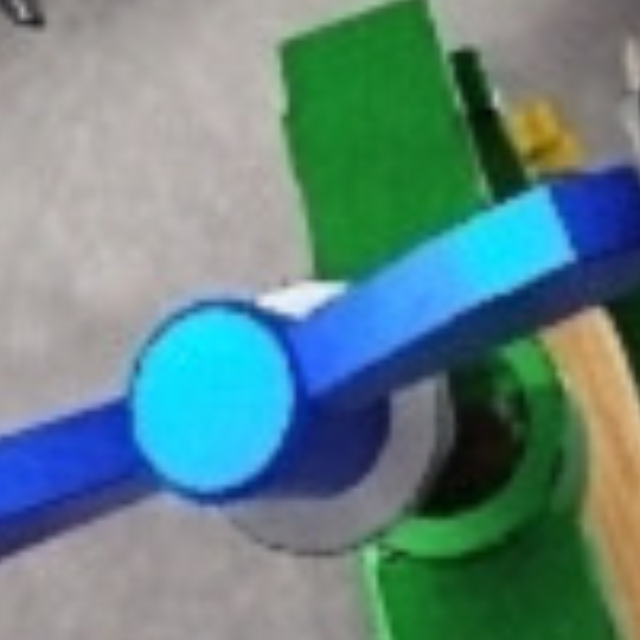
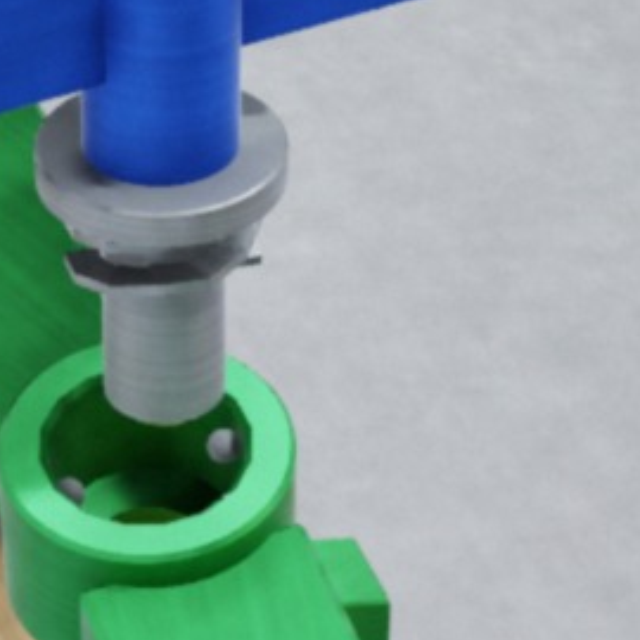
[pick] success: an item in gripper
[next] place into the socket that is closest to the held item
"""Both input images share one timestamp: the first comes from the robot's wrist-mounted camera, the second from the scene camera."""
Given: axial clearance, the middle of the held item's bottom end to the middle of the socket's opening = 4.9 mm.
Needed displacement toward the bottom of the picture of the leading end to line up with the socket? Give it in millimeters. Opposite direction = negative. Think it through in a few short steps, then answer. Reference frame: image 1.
Leading end at [406, 425], socket at [435, 421]
Gap along the axis ≈ 4.9 mm
Pushed straight in, it lands at [417, 435]
Its miss has a component of 13.3 px toward the bottom of the picture
Scale that way ≈ 8.93 px/mm
Offset = 13.3 / 8.93 = 1.5 mm
Final answer: -1.5
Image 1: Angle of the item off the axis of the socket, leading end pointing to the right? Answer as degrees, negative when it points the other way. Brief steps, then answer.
Leading end at [406, 425]
50 mm back along its center line: [224, 399]
If it were straight, that would be at [248, 281]
The difference has a component of 23.0 px to the left
At about 12.02 px/mm, that's 23.0 / 12.02 = 1.9 mm
Its tail end leans asin(1.9 / 50) = 2° that way, so its leading end points to the right
Final answer: 2
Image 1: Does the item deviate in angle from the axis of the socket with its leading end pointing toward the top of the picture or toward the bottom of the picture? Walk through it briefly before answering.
Leading end at [406, 425]
50 mm back along its center line: [224, 399]
If it were straight, that would be at [248, 281]
The difference has a component of 113.5 px toward the bottom of the picture
At about 12.64 px/mm, that's 113.5 / 12.64 = 9.0 mm
Its tail end leans asin(9.0 / 50) = 10° that way, so its leading end points toward the top of the picture
Final answer: Up
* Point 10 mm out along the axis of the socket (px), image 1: [414, 399]
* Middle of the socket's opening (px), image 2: [146, 444]
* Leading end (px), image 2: [164, 398]
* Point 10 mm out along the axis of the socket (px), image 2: [143, 376]
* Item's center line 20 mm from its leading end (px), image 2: [162, 232]
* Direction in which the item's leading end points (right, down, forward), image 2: [0.04, 0.79, 0.62]
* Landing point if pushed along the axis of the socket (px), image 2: [165, 430]
